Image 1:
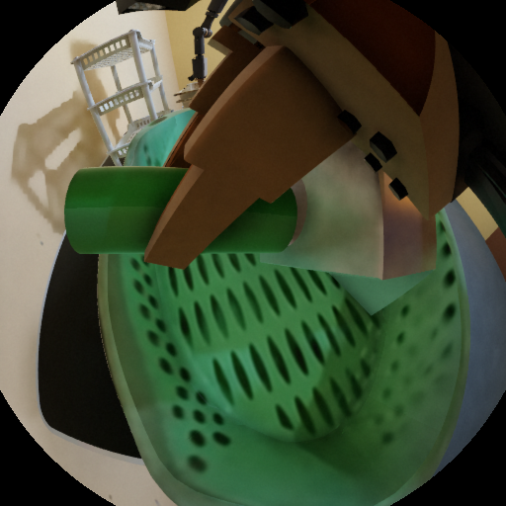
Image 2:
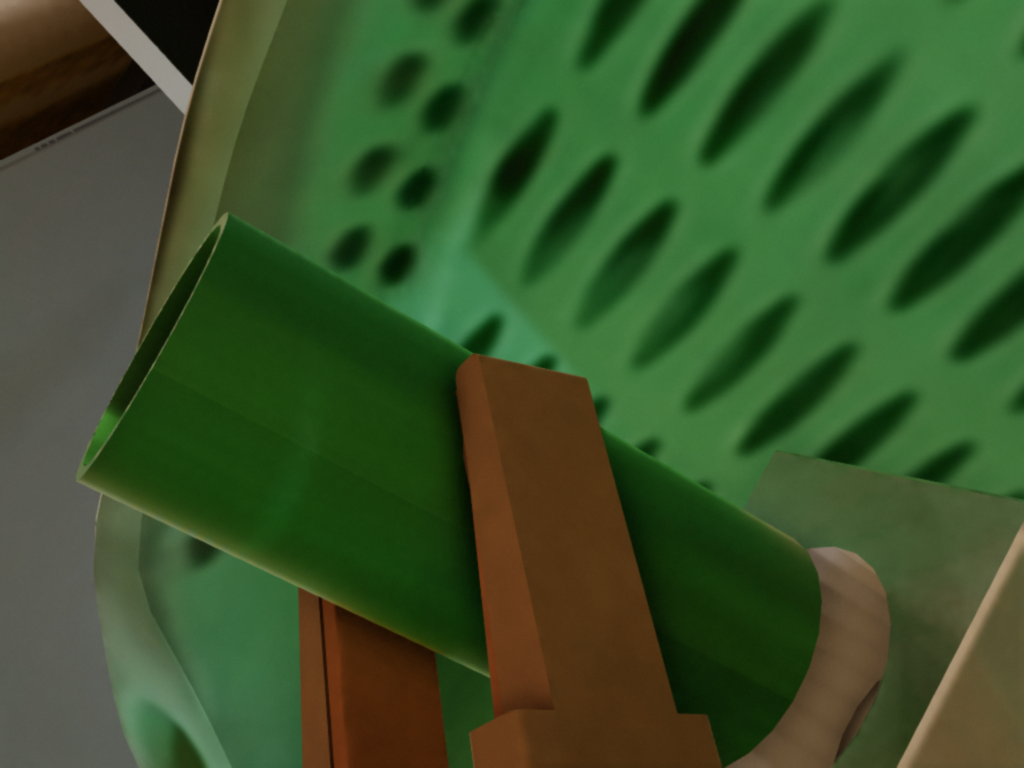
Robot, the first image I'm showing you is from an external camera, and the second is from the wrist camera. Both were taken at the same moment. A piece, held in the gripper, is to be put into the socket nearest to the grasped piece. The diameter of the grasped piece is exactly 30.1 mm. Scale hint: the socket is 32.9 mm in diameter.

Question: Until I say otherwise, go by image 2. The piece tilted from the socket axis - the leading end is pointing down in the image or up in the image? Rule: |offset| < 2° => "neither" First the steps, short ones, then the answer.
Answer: Leading end at [730, 648]
50 mm back along its center line: [373, 460]
If it were straight, that would be at [386, 439]
The difference has a component of 24.9 px down in the image
At about 9.44 px/mm, that's 24.9 / 9.44 = 2.6 mm
Its back end leans asin(2.6 / 50) = 3° that way, so its leading end points up in the image
Answer: up
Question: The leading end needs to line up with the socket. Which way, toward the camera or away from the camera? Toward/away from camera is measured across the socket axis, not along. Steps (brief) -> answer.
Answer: Image 2: leading end at [730, 648], socket at [779, 671]
Image 1: leading end at [275, 217], socket at [284, 208]
Let g be the gap along the axis, d the offset away from image 2's camera, and s the offset downward in image 2
s ≈ 0.7 mm
In image 2 it looks 6.3 mm out along the axis: 0.81 g + 0.59 d = 6.3
In image 1 it looks 4.0 mm across the axis (down is positive): 0.98 d - 0.2 s = 4.0
Solving: g = 4.7 mm, d = 4.2 mm
Answer: toward
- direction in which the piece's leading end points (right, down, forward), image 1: [0.91, 0.00, 0.41]
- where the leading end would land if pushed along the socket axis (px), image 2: [758, 665]
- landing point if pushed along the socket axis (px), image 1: [285, 218]
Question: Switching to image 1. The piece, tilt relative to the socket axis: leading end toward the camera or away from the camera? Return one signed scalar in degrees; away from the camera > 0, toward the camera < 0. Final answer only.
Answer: +3
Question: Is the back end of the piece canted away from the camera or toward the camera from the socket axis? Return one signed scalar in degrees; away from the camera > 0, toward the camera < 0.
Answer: -3
